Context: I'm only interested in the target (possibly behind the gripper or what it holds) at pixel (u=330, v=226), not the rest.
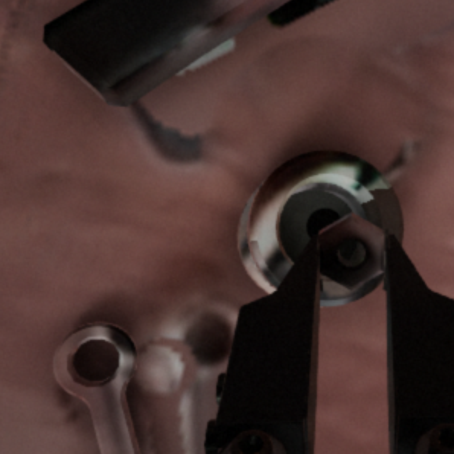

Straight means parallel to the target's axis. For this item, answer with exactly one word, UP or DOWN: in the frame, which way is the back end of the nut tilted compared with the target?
DOWN
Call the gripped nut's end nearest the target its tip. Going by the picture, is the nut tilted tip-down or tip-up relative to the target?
tip-up
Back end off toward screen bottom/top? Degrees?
Toward screen bottom, 9°
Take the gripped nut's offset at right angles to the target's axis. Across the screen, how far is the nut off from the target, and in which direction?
2.8 mm to the right
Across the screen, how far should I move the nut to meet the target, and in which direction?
2.8 mm to the left
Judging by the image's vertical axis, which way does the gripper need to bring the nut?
Up
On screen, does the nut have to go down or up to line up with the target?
Up
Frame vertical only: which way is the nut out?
Toward the bottom
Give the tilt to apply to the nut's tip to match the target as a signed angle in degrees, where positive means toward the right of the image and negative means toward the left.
-12°
